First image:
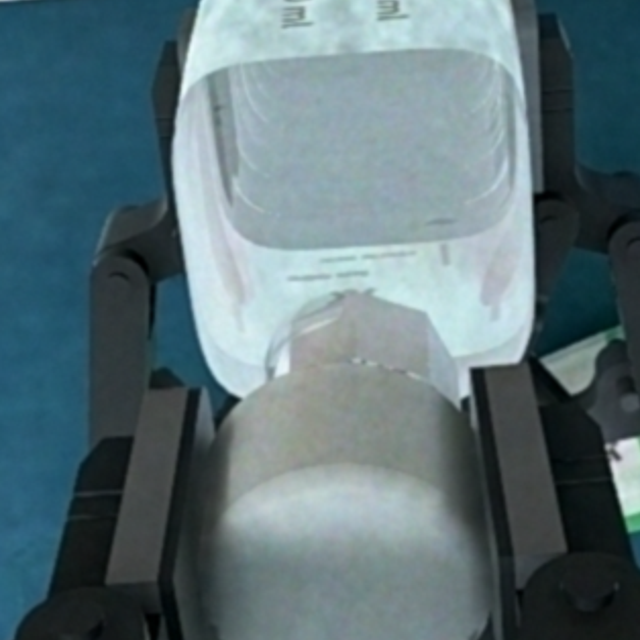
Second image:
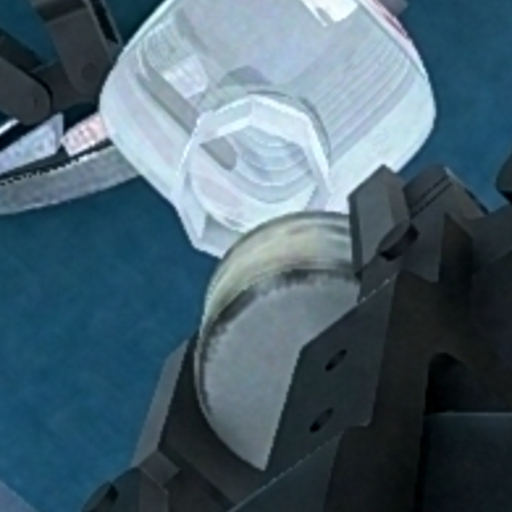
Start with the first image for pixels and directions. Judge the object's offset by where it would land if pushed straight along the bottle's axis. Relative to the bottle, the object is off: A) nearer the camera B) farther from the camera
A
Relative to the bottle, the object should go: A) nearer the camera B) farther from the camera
B
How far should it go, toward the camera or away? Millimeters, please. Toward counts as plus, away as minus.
-14.4 mm
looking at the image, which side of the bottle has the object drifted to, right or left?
left
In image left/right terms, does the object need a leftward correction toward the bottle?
No
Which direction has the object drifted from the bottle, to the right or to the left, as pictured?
It has drifted to the left.
